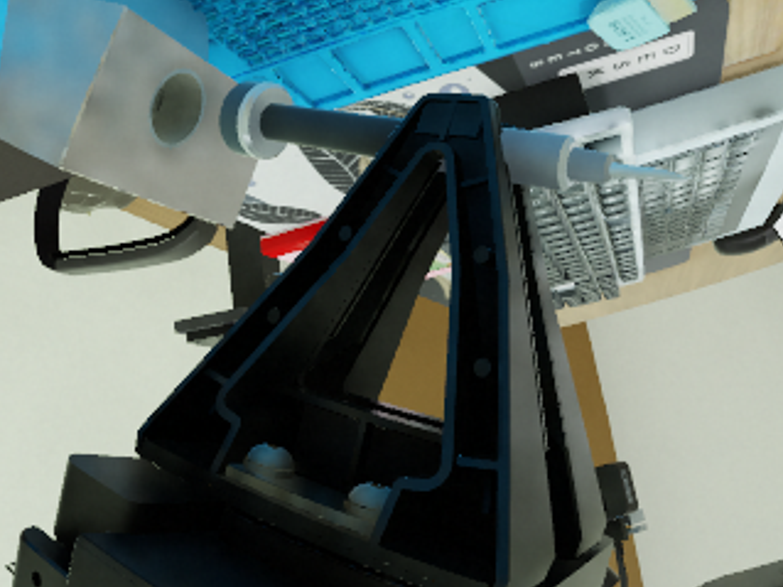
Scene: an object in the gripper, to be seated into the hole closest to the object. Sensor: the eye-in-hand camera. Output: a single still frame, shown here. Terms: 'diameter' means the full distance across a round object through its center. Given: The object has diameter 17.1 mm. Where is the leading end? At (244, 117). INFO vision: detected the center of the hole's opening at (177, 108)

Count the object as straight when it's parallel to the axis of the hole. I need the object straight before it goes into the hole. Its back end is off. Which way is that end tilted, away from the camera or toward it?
Toward the camera.
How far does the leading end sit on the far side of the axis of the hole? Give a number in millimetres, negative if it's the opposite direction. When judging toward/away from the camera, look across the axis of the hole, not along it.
-4
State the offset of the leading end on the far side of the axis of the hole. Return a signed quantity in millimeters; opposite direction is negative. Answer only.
-4
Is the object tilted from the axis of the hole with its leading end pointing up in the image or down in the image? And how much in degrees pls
6° down
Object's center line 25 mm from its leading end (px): (328, 129)
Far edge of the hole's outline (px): (199, 115)
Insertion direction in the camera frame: [-0.89, -0.24, 0.38]
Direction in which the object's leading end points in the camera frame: [-0.85, -0.10, 0.51]
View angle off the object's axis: 45°
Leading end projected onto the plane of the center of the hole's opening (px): (170, 94)
